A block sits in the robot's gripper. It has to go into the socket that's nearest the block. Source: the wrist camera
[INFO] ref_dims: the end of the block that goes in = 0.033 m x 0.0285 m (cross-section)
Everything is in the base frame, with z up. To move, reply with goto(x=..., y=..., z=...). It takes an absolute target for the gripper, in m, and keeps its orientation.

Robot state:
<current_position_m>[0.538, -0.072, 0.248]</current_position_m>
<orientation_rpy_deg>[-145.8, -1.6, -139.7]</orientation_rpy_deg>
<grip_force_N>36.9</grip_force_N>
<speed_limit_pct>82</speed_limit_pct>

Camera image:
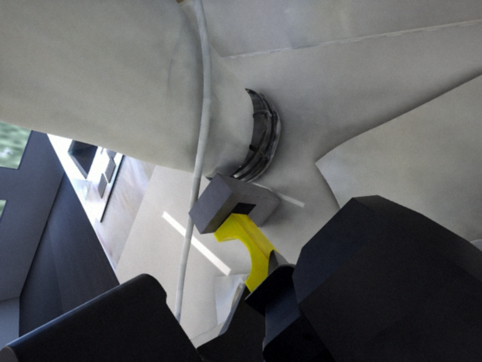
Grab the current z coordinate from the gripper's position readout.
0.248

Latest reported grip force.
36.9 N
